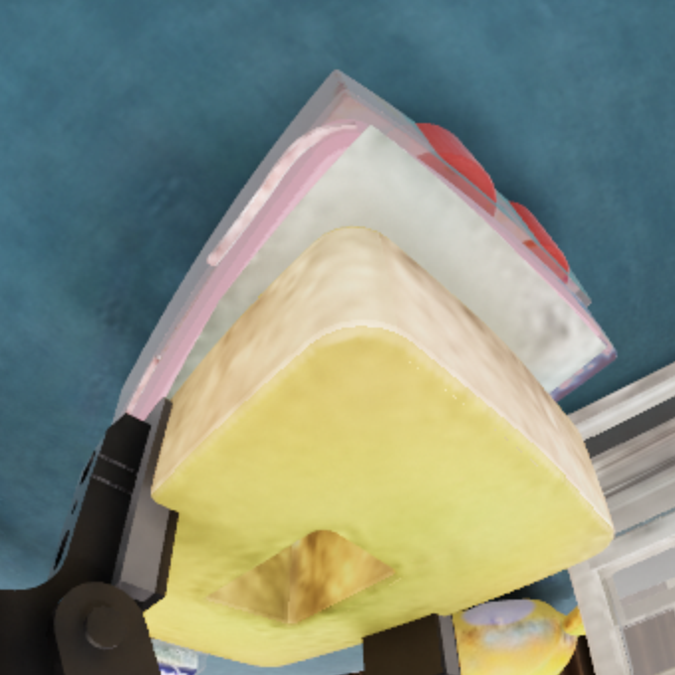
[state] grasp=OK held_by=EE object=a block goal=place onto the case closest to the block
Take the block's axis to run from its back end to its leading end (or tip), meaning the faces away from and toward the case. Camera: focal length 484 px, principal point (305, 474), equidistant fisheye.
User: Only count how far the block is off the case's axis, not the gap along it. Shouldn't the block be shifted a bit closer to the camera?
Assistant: No
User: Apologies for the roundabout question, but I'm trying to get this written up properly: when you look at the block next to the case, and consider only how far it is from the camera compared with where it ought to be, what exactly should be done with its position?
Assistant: Move it farther from the camera
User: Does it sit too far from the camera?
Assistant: No.
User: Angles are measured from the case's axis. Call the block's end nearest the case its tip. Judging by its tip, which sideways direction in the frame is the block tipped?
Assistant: Right
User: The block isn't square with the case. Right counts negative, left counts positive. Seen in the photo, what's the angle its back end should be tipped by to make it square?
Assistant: -4°
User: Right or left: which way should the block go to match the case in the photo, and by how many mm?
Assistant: Right, 7 mm
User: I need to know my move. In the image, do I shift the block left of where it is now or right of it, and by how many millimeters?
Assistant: Right of it, 7 mm
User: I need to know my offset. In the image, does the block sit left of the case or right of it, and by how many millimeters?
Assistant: Left of it, 7 mm
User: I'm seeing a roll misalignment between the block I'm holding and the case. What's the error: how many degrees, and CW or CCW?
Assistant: 4° CW
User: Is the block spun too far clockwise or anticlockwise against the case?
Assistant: clockwise
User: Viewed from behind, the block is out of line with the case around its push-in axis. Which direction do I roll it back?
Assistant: Counterclockwise
